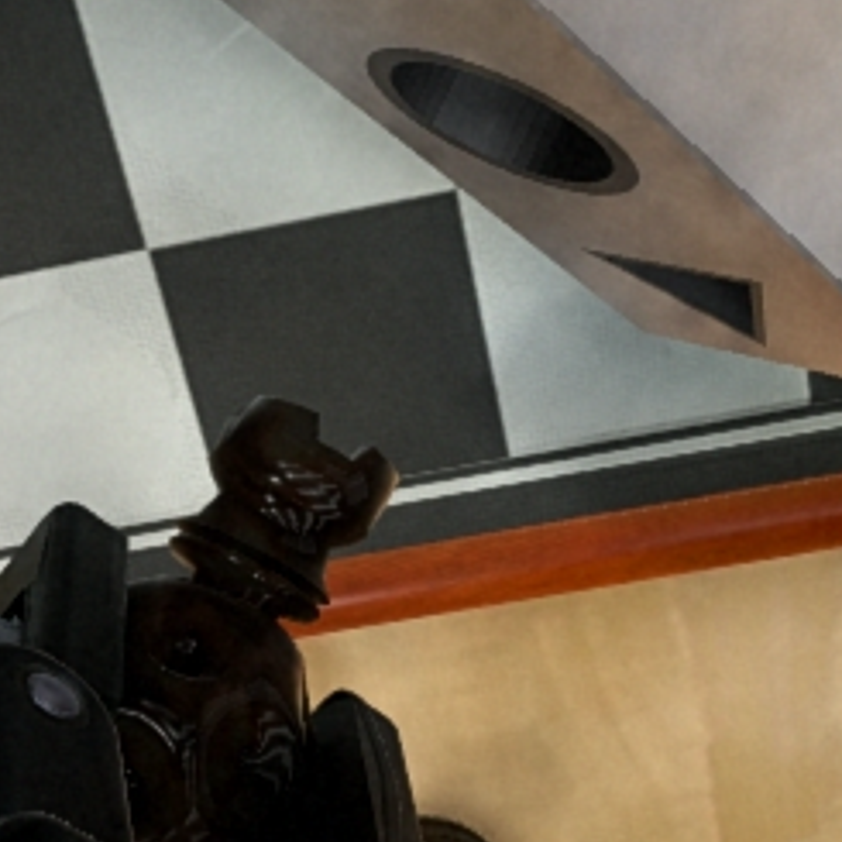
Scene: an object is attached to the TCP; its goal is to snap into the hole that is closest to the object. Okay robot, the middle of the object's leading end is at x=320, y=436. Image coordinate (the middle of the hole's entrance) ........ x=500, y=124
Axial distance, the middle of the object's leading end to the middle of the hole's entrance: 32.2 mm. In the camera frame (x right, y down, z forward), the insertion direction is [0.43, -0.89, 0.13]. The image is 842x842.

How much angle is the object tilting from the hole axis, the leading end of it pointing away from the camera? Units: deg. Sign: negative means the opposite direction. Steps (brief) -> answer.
If it were straight, the object would be seen about 84° from end-on
It's seen about 75° from end-on
Its rear end leans 84 - 75 = 9° toward the camera, so its leading end points away from the camera
Final answer: 9
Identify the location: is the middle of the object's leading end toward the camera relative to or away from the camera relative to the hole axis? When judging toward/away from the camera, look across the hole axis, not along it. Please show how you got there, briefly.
Leading end at x=320, y=436, hole at x=500, y=124
Gap along the axis ≈ 32.2 mm
Pushed straight in, it lands at x=467, y=127
Its miss has a component of 16.8 px away from the camera
Scale that way ≈ 3.15 px/mm
Offset = 16.8 / 3.15 = 5.3 mm
Final answer: away
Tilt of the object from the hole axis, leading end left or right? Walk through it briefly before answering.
Leading end at x=320, y=436
30 mm back along its center line: x=169, y=731
If it were straight, that would be at x=177, y=737
The difference has a component of 9.1 px left
At about 11.33 px/mm, that's 9.1 / 11.33 = 0.8 mm
Its rear end leans asin(0.8 / 30) = 2° that way, so its leading end points right
Final answer: right
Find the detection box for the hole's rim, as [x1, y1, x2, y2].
[389, 61, 614, 182]
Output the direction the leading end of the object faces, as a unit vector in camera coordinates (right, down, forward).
[0.45, -0.85, 0.28]
